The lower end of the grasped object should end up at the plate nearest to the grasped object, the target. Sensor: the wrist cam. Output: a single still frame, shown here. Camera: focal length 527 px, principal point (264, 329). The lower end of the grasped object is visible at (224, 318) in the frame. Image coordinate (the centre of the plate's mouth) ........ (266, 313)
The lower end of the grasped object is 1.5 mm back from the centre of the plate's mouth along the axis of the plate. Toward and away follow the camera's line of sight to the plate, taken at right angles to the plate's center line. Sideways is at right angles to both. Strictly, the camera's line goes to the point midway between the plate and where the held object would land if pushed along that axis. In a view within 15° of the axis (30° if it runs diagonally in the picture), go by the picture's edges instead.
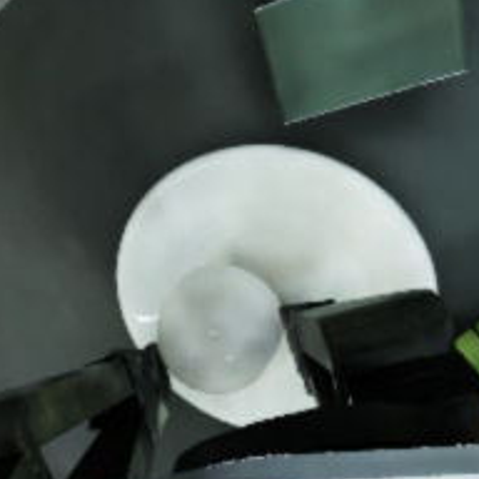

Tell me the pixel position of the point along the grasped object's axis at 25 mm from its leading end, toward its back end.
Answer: (203, 364)
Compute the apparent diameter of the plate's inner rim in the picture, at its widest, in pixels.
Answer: 292 px
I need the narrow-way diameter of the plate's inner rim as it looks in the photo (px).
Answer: 247 px
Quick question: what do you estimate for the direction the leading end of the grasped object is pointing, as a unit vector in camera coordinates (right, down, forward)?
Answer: [0.16, -0.51, 0.84]
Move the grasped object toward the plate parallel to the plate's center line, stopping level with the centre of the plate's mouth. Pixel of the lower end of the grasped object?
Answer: (225, 316)
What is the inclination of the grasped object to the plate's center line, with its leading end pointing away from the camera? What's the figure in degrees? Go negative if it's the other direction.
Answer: 0.8
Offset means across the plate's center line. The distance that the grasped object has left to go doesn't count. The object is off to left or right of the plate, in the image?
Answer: Left
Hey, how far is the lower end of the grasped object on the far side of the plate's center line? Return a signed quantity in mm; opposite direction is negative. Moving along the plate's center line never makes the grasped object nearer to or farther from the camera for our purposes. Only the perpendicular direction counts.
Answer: 7.5
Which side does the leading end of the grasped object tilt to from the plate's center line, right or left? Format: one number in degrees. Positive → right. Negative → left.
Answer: -1.6
